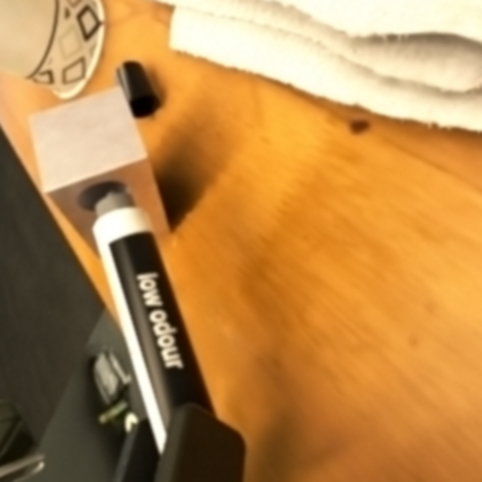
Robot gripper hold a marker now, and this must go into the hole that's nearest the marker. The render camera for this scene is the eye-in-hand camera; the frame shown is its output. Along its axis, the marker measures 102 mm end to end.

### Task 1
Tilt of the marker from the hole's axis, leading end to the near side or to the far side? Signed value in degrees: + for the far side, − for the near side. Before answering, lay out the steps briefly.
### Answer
If it were straight, the marker would be seen about 58° from end-on
It's seen about 65° from end-on
Its back end leans 65 - 58 = 7° to the far side, so its leading end points to the near side
Answer: -7
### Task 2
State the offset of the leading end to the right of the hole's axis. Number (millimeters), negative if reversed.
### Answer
3.0
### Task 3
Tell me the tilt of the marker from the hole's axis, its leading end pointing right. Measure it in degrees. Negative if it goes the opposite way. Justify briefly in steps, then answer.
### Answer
Leading end at [111, 191]
50 mm back along its center line: [157, 336]
If it were straight, that would be at [154, 334]
The difference has a component of 3.3 px right
At about 3.46 px/mm, that's 3.3 / 3.46 = 1.0 mm
Its back end leans asin(1.0 / 50) = 1° that way, so its leading end points left
Answer: -1
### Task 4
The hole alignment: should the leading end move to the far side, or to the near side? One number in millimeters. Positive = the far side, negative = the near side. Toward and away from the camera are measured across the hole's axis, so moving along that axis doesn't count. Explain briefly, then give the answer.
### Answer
Leading end at [111, 191], hole at [103, 196]
Gap along the axis ≈ 2.6 mm
Pushed straight in, it lands at [109, 185]
Its miss has a component of 8.9 px to the near side
Scale that way ≈ 1.51 px/mm
Offset = 8.9 / 1.51 = 5.9 mm
Answer: 5.9
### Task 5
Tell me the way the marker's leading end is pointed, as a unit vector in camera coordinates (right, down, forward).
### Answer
[-0.34, -0.86, 0.37]
